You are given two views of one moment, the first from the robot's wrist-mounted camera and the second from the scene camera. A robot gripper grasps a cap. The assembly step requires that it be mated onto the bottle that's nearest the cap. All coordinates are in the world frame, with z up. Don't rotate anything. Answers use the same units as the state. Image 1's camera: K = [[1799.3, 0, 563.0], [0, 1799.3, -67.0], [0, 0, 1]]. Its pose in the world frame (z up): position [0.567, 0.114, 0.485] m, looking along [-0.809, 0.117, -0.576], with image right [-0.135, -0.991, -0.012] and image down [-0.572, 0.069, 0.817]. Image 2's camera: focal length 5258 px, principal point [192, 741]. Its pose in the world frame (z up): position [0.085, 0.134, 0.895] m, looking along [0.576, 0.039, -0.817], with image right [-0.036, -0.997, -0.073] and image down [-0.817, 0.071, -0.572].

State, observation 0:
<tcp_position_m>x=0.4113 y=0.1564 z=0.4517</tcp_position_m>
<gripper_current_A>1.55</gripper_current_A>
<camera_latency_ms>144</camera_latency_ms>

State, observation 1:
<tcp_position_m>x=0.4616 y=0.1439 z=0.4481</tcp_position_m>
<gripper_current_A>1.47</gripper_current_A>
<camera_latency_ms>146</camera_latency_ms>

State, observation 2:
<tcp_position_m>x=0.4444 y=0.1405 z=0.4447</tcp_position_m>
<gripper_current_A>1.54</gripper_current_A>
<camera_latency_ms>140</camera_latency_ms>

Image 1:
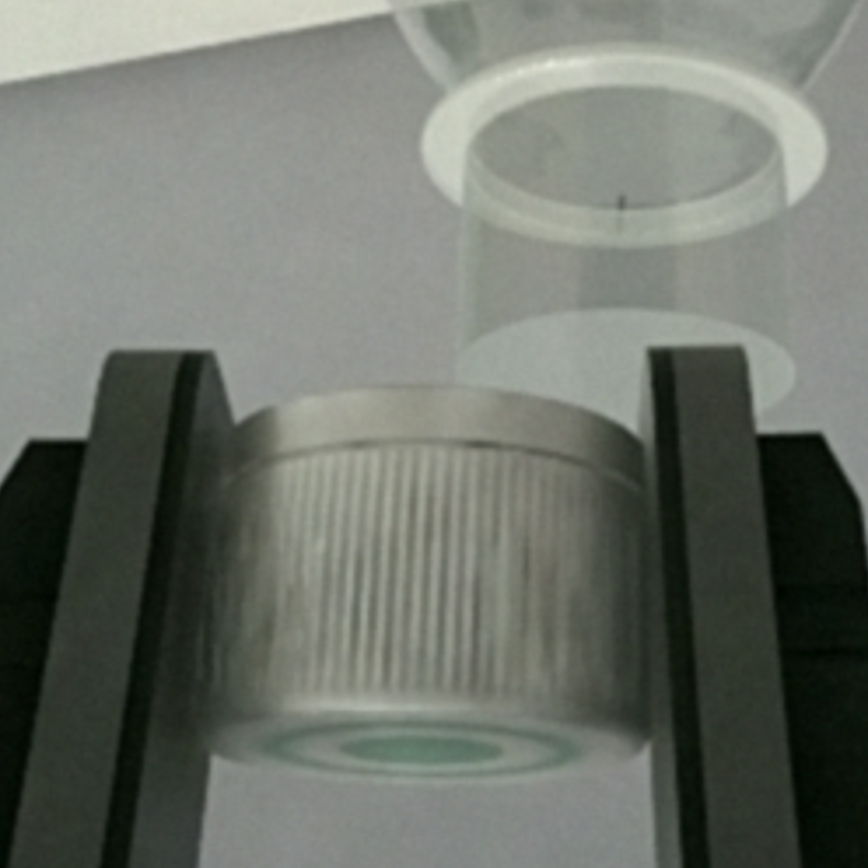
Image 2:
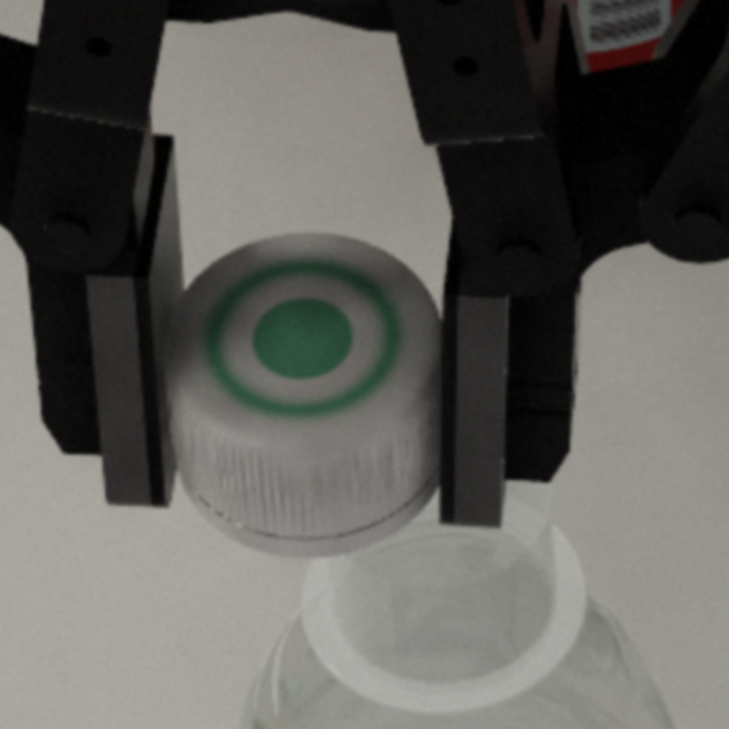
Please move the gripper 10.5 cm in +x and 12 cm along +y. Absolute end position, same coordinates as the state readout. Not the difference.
x=0.5494 y=0.2605 z=0.4447

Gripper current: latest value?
1.54 A
